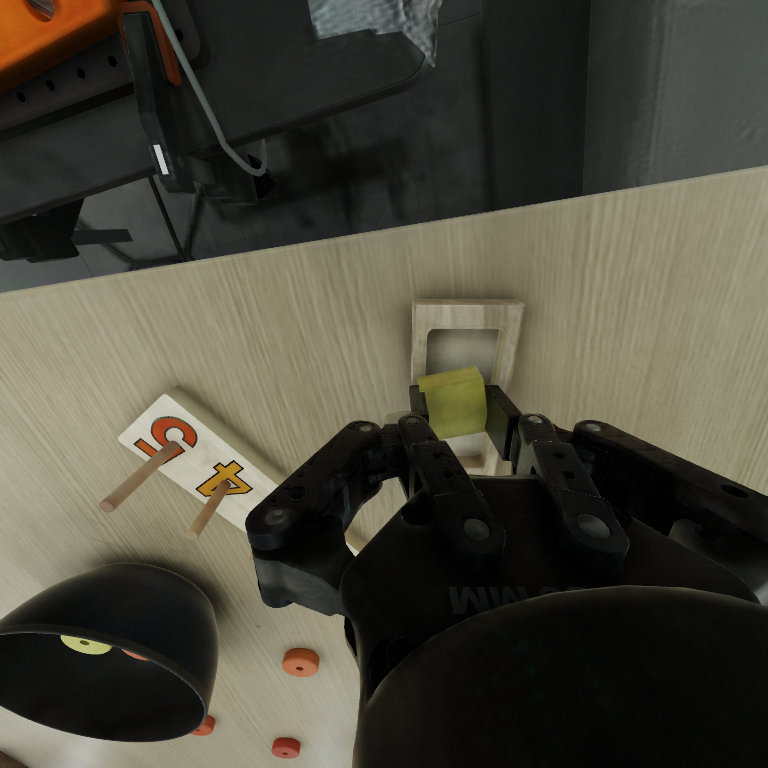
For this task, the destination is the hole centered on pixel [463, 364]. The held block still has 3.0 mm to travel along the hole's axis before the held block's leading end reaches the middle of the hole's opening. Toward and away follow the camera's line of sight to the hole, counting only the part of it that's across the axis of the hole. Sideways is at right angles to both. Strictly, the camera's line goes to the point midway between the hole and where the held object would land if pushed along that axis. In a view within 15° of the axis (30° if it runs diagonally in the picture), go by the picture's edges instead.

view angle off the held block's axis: 30.1 deg
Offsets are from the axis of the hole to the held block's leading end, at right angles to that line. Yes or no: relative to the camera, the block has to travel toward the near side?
Yes
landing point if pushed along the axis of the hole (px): (449, 393)
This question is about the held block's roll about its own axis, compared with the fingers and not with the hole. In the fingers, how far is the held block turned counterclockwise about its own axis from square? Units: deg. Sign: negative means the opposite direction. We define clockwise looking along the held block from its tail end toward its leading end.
12.6
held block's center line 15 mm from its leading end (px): (454, 410)
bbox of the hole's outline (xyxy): [423, 328, 507, 397]
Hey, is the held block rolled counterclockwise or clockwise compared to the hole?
counterclockwise
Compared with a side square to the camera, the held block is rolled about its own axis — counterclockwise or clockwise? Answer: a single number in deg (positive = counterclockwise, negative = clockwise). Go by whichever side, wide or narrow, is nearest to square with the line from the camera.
-7.2
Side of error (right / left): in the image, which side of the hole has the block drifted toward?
Left
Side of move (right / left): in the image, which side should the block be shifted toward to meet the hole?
Right
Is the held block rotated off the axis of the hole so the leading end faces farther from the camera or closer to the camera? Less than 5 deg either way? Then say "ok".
ok
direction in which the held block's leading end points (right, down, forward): [0.03, -0.44, 0.90]
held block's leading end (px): (450, 396)
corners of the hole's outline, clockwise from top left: (427, 328), (507, 329), (495, 397), (423, 396)
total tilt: 0.5 deg
